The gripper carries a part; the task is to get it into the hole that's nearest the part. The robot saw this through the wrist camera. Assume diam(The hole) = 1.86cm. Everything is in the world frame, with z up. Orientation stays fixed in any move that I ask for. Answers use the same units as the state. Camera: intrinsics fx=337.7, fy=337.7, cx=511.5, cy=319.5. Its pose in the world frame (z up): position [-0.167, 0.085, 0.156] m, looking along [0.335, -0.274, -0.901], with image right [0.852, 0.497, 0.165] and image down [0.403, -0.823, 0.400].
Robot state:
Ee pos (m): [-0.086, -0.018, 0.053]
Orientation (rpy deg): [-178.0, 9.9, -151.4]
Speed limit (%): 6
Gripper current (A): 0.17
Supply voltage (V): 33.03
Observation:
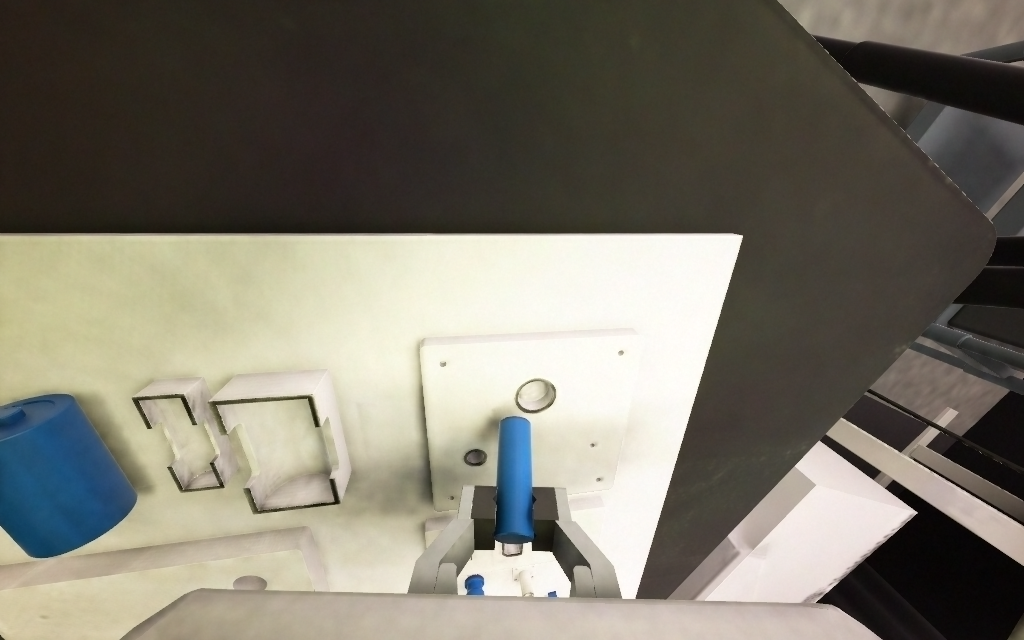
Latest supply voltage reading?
33.03 V
